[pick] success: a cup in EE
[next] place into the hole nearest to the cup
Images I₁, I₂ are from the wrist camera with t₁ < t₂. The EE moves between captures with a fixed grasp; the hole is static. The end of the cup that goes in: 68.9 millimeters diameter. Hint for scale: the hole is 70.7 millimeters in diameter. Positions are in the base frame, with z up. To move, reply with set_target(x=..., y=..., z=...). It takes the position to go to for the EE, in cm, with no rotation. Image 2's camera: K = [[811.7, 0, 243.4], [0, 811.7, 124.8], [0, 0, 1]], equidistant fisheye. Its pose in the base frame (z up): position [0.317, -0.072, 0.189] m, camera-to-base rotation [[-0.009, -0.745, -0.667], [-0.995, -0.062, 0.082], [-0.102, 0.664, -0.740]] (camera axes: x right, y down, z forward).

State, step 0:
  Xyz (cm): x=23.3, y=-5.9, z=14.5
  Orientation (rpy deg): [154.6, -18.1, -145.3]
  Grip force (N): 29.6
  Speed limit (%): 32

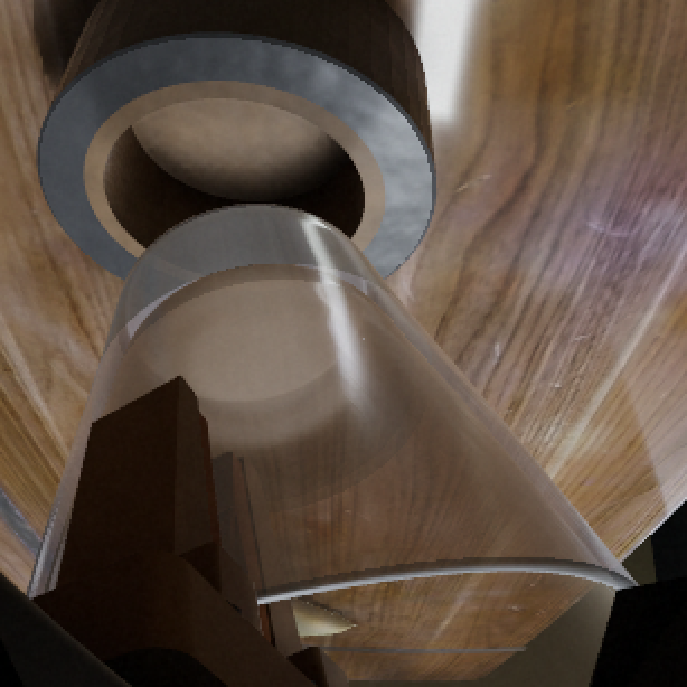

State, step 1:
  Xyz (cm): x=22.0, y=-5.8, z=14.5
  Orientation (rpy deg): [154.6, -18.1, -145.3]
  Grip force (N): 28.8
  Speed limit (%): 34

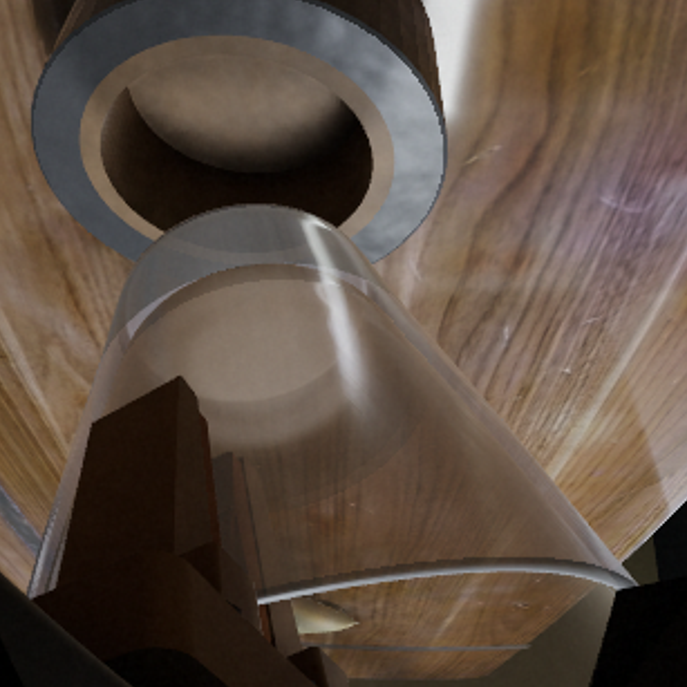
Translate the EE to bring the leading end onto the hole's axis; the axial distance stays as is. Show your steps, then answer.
Now at x=22.0, y=-5.8, z=14.5
Move by x=0.8, y=0.7, z=0.0
x: 22.0 + 0.8 = 22.8
y: -5.8 + 0.7 = -5.1
z: 14.5 + 0.0 = 14.5
Answer: set_target(x=22.8, y=-5.1, z=14.5)

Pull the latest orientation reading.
[154.6, -18.1, -145.3]
